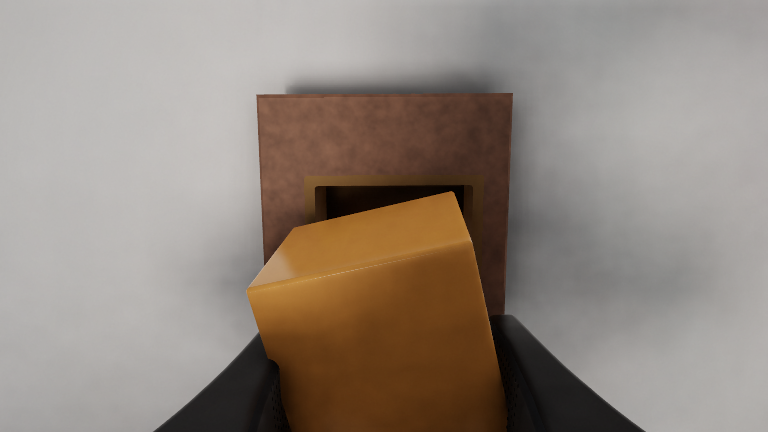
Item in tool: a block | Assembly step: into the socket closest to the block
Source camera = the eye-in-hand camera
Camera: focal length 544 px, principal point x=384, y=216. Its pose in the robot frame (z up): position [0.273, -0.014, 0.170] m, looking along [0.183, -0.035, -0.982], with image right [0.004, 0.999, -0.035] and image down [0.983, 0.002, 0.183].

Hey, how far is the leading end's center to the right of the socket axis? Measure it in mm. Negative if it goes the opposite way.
-0.3

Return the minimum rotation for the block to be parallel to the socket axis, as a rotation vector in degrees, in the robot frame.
[-1, -4, 0]

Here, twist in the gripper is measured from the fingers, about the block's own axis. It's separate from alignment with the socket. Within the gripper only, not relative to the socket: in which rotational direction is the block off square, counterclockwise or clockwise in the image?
Counterclockwise

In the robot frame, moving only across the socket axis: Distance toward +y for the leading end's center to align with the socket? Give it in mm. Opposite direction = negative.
0.5

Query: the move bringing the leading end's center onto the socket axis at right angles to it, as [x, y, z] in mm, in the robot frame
[-3.3, 0.5, 0.0]

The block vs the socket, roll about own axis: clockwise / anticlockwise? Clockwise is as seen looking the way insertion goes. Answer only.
anticlockwise

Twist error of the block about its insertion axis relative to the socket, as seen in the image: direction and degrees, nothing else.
counterclockwise 13°

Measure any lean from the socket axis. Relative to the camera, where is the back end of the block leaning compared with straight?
Away from the camera

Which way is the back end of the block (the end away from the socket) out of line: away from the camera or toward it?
Away from the camera

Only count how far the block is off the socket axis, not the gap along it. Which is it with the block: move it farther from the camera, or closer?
Move it closer to the camera, 3.3 mm.

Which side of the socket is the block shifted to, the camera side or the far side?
The far side, 3.3 mm.
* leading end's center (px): x=390, y=284
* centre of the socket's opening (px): x=393, y=262
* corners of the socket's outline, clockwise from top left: x=314, y=185, x=473, y=185, x=469, y=336, x=318, y=334
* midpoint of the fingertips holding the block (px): x=394, y=341
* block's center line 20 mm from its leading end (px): x=387, y=320
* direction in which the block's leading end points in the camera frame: [0.05, -0.25, 0.97]
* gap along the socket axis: 9.4 mm
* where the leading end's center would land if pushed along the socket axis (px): x=391, y=274
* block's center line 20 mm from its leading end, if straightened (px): x=388, y=313
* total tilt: 4 degrees
